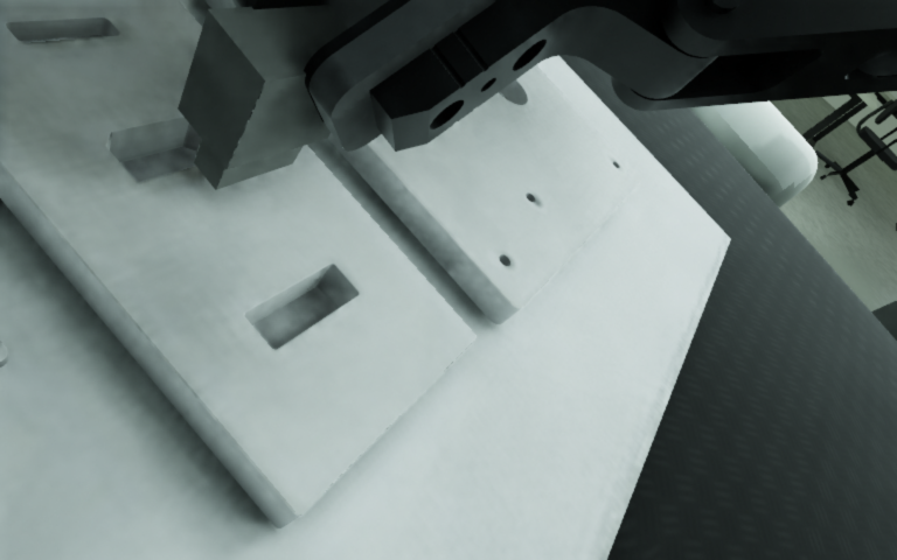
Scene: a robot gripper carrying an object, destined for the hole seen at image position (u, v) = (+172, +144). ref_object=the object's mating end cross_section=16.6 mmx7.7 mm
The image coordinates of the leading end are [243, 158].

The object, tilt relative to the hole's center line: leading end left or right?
left
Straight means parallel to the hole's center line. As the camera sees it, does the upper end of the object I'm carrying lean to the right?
Yes
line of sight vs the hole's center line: 45°
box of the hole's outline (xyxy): [108, 116, 234, 181]
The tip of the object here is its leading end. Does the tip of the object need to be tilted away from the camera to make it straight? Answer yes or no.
no
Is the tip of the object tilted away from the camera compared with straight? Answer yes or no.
yes
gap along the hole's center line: 7.0 mm
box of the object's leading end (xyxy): [193, 133, 290, 189]
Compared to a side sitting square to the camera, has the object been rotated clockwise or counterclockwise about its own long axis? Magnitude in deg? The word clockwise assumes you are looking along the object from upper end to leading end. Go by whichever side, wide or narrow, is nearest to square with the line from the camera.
clockwise, 36°
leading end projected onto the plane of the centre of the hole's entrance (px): [232, 184]
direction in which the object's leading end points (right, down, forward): [-0.56, 0.47, 0.68]
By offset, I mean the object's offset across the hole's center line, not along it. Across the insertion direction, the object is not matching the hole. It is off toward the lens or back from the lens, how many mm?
Toward the lens, 4.4 mm.
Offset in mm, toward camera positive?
4.4 mm
